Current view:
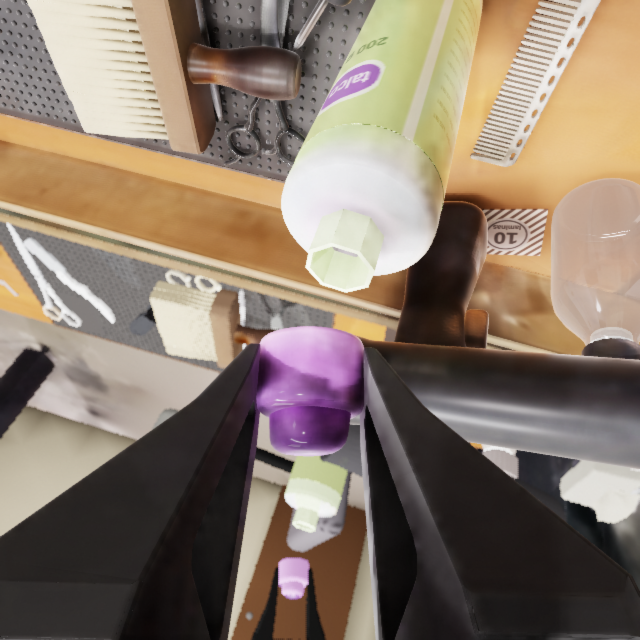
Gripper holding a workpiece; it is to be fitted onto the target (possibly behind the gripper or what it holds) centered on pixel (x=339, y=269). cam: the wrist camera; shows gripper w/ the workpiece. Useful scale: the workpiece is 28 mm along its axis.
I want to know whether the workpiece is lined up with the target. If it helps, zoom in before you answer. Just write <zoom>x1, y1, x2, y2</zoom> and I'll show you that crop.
<zoom>90, 210, 460, 580</zoom>
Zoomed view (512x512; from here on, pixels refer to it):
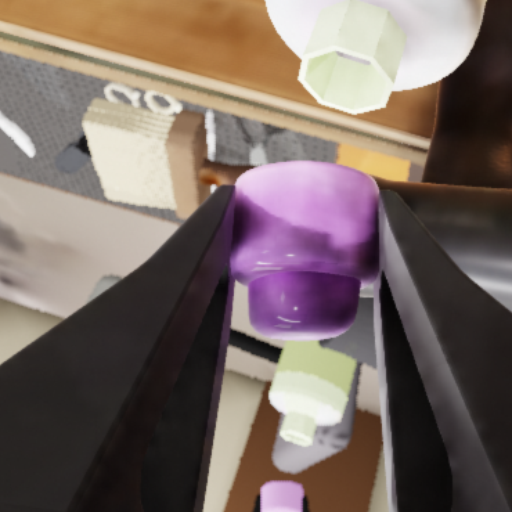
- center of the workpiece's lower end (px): [306, 186]
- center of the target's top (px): [344, 82]
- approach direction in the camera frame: [0.28, -0.79, 0.54]
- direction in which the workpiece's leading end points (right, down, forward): [0.01, -0.92, 0.39]
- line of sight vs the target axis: 50 deg
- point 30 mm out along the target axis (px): [305, 193]
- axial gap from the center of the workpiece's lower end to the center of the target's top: 30.8 mm
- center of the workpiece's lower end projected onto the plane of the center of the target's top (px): [347, 69]
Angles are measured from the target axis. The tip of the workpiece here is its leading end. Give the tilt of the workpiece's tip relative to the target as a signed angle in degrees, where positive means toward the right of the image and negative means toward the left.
-17°
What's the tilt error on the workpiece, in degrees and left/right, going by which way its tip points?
17° left
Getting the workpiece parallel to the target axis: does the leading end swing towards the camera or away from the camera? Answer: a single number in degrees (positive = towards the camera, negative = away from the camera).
-9
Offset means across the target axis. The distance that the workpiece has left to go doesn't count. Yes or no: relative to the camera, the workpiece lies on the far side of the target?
No
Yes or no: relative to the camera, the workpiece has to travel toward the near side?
No
